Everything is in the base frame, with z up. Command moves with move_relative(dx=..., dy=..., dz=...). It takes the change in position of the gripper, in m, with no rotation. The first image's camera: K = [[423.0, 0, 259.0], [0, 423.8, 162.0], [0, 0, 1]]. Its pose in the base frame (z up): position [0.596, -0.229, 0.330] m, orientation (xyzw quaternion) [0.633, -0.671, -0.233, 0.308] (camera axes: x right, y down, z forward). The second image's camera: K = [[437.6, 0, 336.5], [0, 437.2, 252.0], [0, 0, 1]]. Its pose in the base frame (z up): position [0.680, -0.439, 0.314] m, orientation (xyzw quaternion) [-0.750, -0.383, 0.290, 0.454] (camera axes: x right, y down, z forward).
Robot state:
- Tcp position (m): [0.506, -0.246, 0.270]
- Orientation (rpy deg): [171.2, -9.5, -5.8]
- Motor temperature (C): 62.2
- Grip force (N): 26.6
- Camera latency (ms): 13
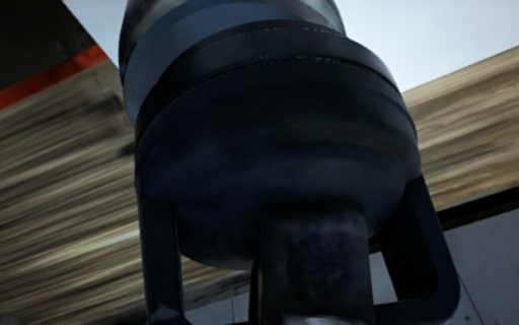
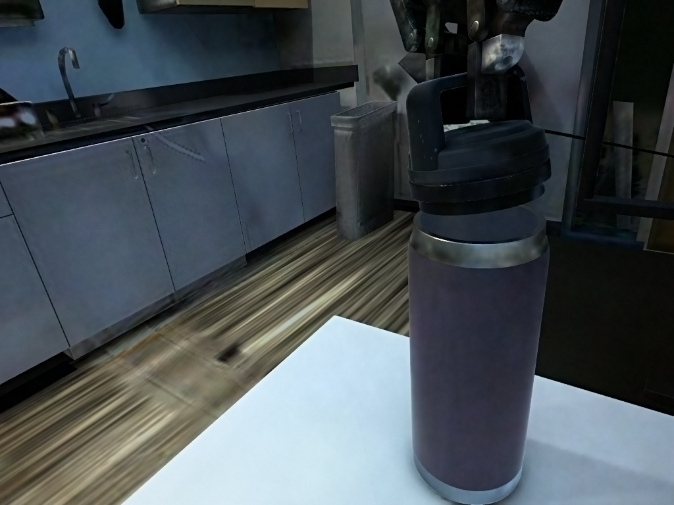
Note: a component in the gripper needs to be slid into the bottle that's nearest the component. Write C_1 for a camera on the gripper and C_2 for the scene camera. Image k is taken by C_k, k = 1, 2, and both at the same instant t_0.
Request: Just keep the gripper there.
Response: move_relative(dx=0.000, dy=0.000, dz=0.000)
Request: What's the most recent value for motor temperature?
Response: 62.2 C
